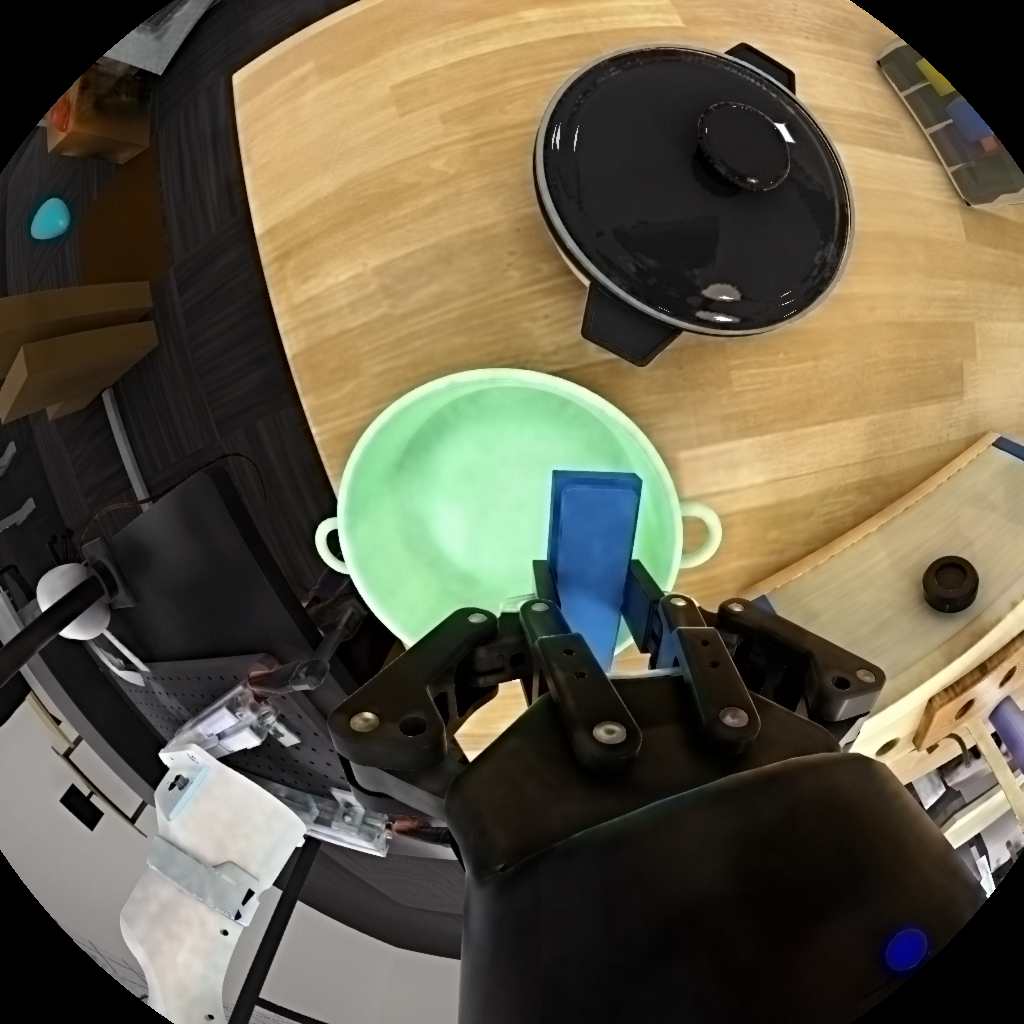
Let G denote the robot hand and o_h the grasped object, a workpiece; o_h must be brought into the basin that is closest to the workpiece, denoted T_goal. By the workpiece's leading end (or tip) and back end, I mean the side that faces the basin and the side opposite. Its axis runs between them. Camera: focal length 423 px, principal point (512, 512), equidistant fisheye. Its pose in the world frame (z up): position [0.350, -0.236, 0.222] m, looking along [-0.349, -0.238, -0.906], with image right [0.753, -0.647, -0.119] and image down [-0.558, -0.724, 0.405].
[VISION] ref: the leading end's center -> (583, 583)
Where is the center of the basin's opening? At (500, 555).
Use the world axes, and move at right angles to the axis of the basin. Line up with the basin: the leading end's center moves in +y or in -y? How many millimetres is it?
+y, 28 mm

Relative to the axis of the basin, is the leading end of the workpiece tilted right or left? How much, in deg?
Left, 7 degrees

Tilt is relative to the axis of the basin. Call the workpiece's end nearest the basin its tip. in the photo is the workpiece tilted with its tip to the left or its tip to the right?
left

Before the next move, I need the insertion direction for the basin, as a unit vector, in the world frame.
[0.00, 0.00, -1.00]

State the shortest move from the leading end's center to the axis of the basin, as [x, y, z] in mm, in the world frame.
[-22.6, 28.0, 0.0]

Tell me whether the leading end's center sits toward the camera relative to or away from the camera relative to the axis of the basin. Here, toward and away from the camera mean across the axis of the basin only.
Away

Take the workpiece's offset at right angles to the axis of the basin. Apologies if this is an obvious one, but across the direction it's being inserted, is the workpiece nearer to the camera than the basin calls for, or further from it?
further

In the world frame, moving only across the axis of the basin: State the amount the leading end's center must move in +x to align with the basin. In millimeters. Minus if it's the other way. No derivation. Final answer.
-23

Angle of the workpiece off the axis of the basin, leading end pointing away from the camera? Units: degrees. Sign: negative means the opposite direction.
4

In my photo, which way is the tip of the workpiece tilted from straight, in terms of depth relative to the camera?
Away from the camera
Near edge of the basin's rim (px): (510, 379)
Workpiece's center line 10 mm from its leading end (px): (587, 596)
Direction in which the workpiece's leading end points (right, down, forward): [-0.01, -0.36, 0.93]
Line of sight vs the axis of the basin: 31 degrees
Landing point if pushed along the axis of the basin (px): (582, 573)
